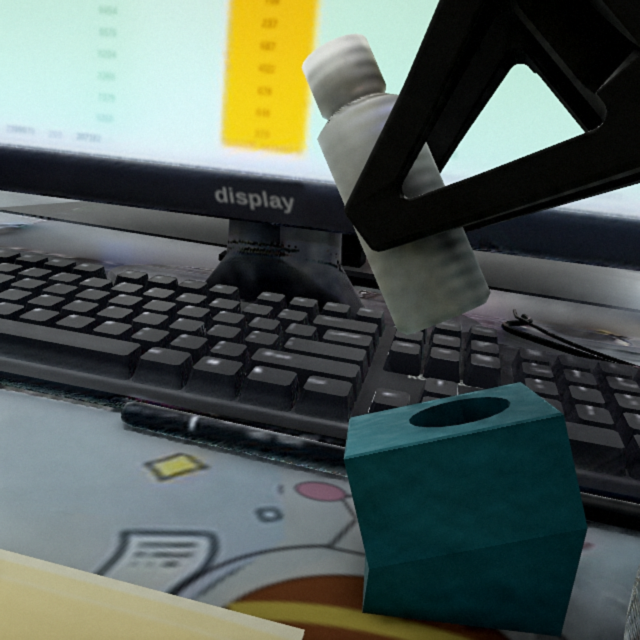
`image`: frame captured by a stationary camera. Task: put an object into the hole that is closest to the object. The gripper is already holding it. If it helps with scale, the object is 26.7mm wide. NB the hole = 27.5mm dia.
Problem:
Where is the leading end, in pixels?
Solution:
(446, 318)
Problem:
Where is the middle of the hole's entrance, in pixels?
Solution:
(458, 411)
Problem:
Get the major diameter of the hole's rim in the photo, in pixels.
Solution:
102 px
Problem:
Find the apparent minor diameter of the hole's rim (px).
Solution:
24 px
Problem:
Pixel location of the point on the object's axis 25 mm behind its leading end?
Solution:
(410, 234)
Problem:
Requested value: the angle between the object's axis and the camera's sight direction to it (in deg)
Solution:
88°
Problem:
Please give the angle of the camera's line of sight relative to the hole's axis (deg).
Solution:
76°
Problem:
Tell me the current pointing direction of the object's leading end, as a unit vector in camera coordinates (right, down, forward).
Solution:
[0.38, 0.92, -0.03]
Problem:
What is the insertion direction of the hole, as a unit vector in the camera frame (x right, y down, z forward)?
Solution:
[0.22, 0.97, 0.06]
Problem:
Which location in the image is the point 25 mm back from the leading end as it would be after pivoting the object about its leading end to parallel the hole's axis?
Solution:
(426, 228)
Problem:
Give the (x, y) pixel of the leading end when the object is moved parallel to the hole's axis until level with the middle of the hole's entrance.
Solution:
(465, 409)
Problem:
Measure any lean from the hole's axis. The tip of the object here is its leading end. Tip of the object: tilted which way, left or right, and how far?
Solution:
10° to the right
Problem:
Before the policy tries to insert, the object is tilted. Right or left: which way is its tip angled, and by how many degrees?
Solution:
Right, 10 degrees
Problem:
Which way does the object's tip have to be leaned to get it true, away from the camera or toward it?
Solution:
Away
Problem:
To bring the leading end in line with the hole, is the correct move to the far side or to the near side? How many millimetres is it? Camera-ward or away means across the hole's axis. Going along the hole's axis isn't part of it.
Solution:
Near side, 0.4 mm
